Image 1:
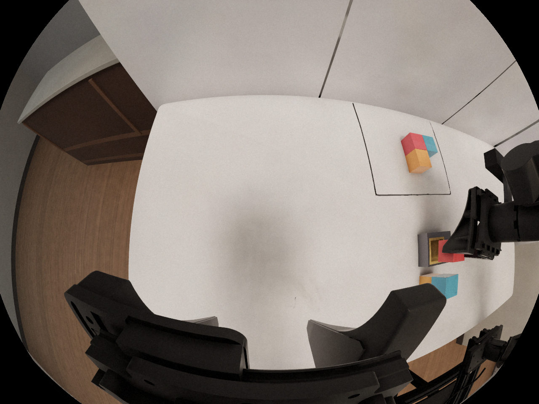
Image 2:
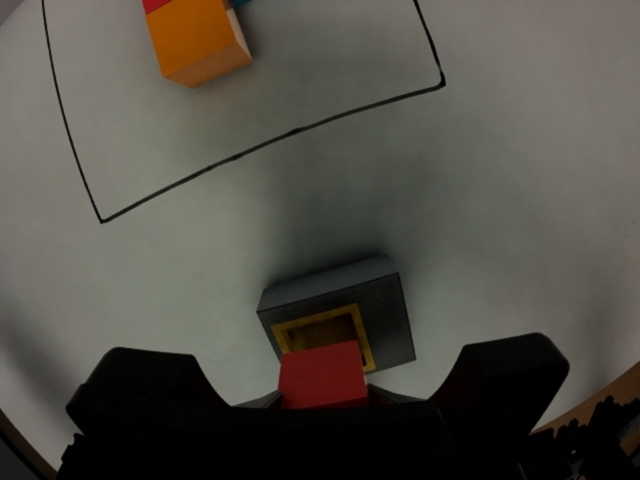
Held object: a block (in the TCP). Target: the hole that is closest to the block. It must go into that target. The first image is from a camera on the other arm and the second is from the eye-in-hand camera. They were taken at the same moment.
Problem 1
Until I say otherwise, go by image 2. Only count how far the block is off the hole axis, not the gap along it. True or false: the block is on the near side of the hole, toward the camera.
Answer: False
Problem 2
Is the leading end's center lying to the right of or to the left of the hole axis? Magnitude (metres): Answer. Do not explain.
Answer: 0.0004 m right
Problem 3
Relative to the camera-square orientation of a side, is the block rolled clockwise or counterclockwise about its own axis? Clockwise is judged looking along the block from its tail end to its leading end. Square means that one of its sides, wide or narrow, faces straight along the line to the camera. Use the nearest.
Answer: counterclockwise
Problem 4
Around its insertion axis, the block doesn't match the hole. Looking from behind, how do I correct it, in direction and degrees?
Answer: Counter-clockwise by 3°
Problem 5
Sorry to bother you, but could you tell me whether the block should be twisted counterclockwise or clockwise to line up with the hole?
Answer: Counterclockwise
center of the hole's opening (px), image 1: [437, 250]
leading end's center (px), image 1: [444, 250]
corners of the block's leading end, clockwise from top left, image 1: [438, 240], [450, 240], [449, 260], [437, 261]
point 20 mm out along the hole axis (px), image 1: [444, 249]
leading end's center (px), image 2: [327, 373]
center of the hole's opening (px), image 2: [325, 349]
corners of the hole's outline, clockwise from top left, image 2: [280, 330], [350, 312], [367, 365], [303, 380]
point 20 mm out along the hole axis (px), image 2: [326, 371]
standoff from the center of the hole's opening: 0.0200 m
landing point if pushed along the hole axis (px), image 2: [326, 351]
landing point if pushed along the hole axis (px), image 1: [437, 251]
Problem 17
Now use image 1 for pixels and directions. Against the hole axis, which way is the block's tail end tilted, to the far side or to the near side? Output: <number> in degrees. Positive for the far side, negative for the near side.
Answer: 0
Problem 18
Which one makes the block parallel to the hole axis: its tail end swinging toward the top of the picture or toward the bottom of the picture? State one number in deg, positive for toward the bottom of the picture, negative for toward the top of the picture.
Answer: -2
